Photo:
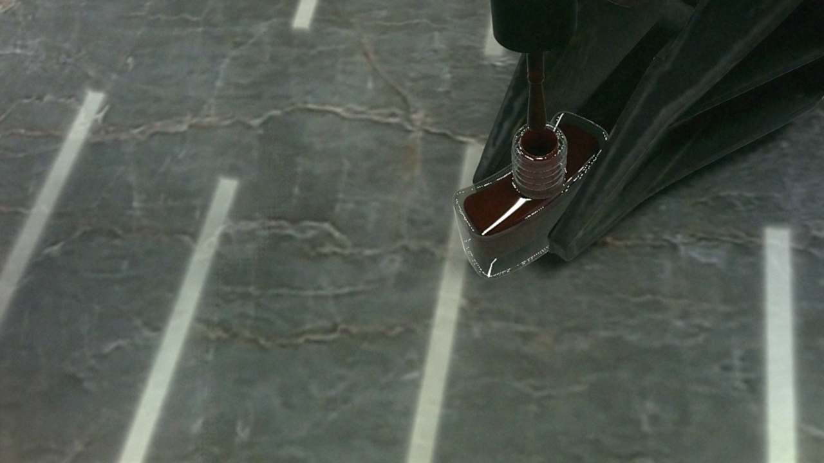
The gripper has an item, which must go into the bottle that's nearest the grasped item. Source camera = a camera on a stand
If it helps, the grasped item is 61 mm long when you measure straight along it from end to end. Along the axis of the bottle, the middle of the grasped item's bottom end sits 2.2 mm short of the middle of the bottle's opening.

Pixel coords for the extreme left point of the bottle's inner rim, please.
(521, 140)
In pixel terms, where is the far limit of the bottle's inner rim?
(539, 126)
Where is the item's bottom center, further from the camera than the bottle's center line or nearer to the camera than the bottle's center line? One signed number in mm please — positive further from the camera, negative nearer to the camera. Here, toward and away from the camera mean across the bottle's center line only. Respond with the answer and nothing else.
1.8
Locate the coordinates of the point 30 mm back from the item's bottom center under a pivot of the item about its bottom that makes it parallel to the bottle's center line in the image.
(541, 29)
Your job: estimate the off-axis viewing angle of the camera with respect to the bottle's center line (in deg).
33°
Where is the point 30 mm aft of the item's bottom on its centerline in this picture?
(533, 4)
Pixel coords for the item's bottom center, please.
(537, 128)
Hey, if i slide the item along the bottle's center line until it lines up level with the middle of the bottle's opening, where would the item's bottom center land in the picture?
(536, 133)
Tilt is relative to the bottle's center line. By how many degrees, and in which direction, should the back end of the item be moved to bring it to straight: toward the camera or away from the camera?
12°, toward the camera
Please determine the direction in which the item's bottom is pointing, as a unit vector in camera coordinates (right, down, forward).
[0.16, 0.61, 0.77]
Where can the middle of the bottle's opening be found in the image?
(539, 141)
